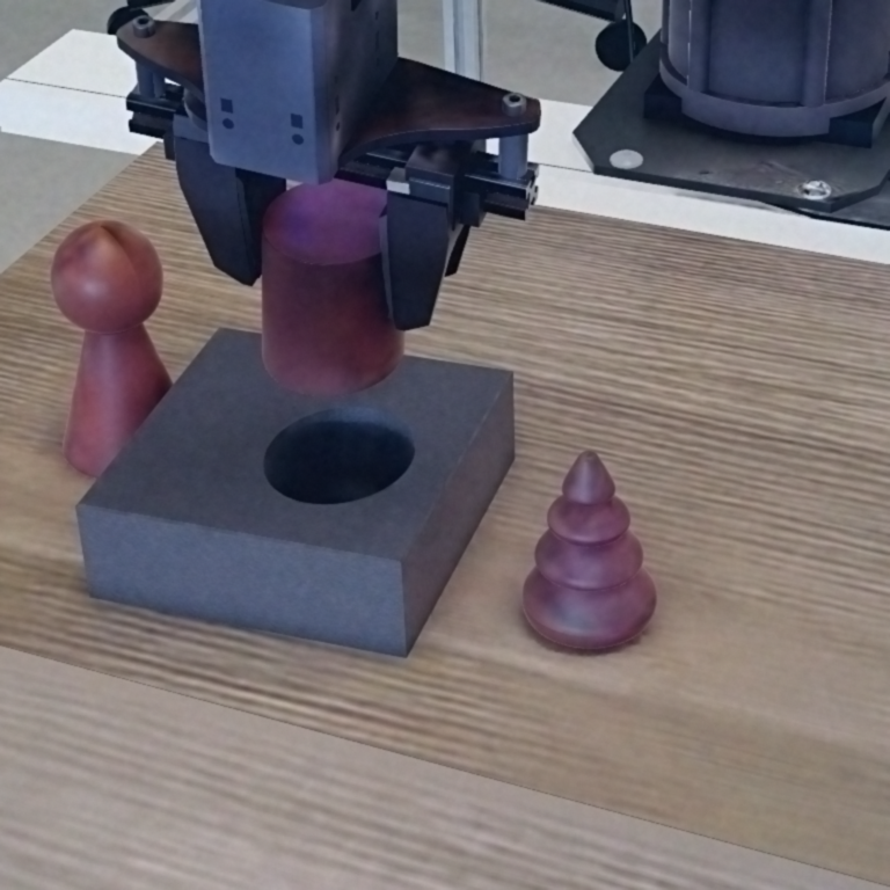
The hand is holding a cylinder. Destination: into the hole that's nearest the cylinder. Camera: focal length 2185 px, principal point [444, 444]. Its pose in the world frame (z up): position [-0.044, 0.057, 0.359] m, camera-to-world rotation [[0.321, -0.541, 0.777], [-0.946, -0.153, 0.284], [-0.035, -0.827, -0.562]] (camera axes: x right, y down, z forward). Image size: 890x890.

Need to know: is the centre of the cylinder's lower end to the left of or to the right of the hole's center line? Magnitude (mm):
right, 0.5 mm
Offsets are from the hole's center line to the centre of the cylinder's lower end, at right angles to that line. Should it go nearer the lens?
No
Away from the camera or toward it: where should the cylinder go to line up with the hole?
Away from it
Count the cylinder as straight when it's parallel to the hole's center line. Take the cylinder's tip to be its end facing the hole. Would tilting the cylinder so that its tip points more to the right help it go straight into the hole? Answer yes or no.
yes
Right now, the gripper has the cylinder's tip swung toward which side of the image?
Left
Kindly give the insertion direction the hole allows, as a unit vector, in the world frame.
[0.00, 0.00, -1.00]
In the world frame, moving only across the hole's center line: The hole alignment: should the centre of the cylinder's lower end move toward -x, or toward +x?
+x
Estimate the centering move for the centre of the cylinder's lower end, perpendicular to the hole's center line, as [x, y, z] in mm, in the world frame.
[4.4, 2.4, 0.0]
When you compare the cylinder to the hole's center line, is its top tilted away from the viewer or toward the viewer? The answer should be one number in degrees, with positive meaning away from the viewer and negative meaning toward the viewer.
-3
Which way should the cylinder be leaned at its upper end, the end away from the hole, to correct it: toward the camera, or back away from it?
Back away from it
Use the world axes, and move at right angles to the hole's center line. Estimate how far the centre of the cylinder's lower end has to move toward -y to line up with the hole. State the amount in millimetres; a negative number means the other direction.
-2.4
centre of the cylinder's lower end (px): [333, 350]
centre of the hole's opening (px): [339, 453]
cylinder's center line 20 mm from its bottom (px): [335, 285]
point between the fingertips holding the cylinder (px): [338, 280]
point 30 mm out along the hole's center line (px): [332, 358]
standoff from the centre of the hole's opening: 35.4 mm
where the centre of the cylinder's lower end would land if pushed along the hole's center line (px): [342, 464]
